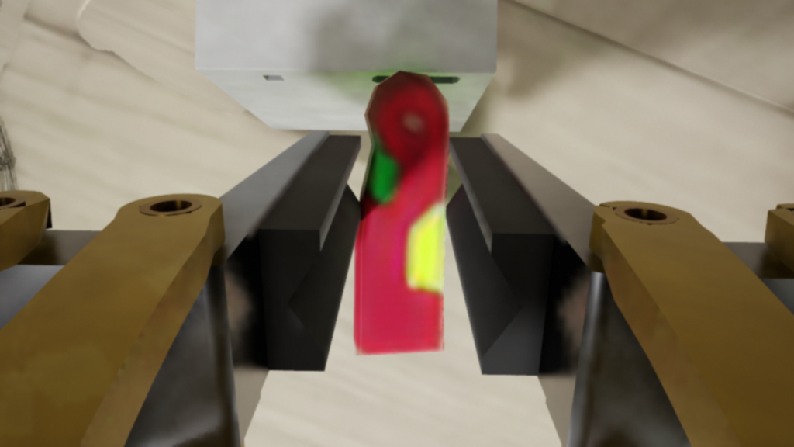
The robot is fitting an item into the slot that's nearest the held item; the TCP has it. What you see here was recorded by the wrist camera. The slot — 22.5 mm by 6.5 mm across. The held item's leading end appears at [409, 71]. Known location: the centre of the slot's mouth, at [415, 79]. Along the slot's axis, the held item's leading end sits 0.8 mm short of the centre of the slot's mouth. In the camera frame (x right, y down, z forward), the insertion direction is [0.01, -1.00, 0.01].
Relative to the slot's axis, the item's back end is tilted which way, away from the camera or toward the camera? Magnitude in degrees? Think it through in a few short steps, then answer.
If it were straight, the item would be seen about 74° from end-on
It's seen about 86° from end-on
Its back end leans 86 - 74 = 12° away from the camera, so its leading end points toward the camera
So: 12° away
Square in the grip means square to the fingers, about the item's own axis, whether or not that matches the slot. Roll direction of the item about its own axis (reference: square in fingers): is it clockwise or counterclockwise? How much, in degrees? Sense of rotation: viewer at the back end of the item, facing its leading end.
13° clockwise
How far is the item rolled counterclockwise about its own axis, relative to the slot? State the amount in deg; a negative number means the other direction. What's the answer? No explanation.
-13
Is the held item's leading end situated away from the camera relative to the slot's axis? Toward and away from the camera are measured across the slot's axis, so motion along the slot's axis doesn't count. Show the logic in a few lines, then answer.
Leading end at [409, 71], slot at [415, 79]
Gap along the axis ≈ 0.8 mm
Pushed straight in, it lands at [409, 68]
Its miss has a component of 11.7 px toward the camera
Scale that way ≈ 1.16 px/mm
Offset = 11.7 / 1.16 = 10.1 mm
So: No
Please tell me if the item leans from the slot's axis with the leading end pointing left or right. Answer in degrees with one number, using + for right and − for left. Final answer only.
+1
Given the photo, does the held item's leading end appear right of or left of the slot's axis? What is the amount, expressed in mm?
1.6 mm left
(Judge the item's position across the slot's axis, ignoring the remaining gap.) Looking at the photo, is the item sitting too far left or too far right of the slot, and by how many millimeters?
Too far left, 1.6 mm
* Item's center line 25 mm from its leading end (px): [406, 176]
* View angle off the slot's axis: 75°
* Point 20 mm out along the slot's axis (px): [414, 158]
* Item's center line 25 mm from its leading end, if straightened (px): [407, 177]
